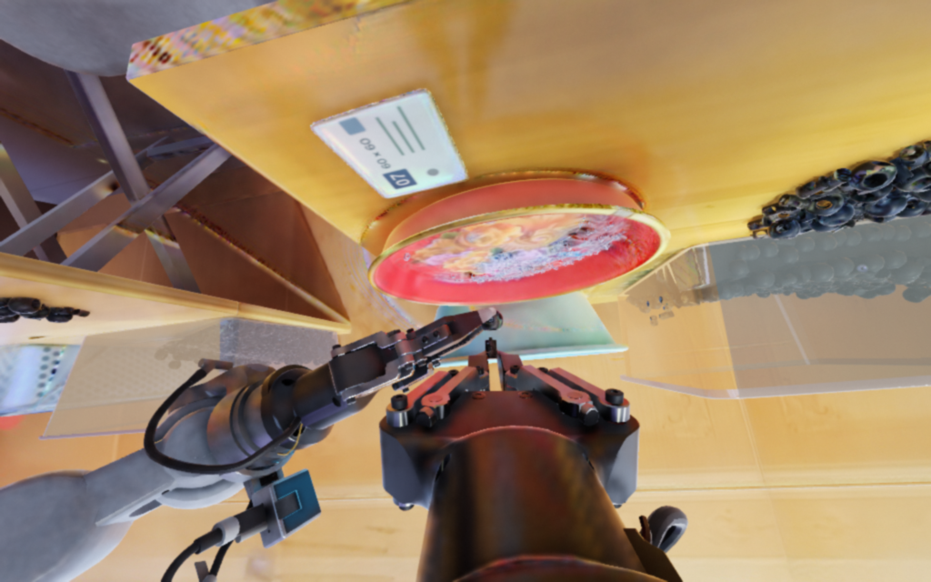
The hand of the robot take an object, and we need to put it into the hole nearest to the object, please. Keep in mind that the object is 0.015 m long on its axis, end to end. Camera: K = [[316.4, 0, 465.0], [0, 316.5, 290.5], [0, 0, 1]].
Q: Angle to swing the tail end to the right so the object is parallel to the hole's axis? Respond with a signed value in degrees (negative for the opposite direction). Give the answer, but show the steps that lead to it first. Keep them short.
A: Leading end at [490, 337]
10 mm back along its center line: [491, 351]
If it were straight, that would be at [492, 351]
The difference has a component of 0.8 px to the left
At about 1.39 px/mm, that's 0.8 / 1.39 = 0.6 mm
Its tail end leans asin(0.6 / 10) = 3° that way, so its leading end points to the right
=> 3
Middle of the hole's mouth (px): [492, 329]
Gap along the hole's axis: 6.2 mm
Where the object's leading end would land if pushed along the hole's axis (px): [489, 329]
